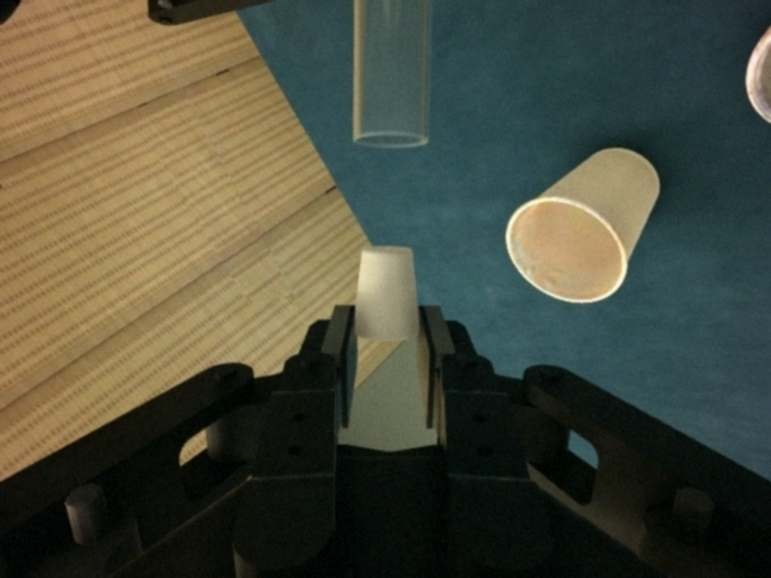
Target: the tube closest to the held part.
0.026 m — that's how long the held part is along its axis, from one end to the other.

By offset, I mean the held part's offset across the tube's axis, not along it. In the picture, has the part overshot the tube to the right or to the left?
It has overshot to the left.
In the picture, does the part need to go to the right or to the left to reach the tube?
It needs to go to the right.
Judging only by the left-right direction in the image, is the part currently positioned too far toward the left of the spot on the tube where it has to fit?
Yes
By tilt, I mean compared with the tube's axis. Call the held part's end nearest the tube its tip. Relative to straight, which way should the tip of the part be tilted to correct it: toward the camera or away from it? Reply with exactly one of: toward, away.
away
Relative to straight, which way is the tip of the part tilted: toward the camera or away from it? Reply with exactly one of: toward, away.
toward
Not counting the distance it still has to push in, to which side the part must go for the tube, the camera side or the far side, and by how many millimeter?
To the camera side, 8 mm.
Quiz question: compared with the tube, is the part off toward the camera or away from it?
Away from it
